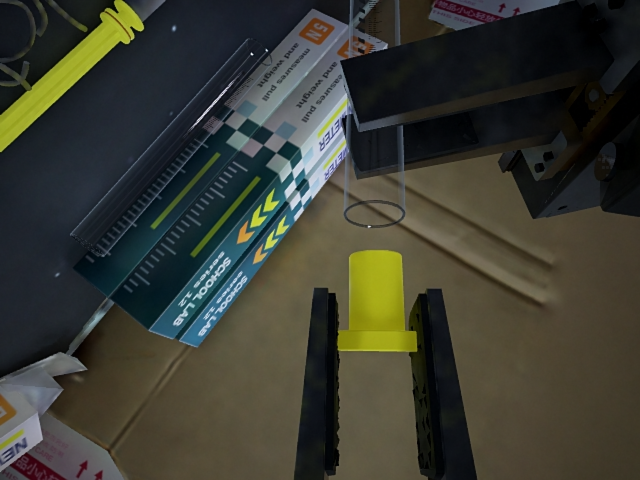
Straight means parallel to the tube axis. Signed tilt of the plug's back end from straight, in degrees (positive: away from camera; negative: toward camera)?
+7°
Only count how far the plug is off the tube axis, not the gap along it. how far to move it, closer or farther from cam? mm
closer, 5 mm
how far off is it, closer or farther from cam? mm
farther, 5 mm
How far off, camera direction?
5 mm too far from the camera.
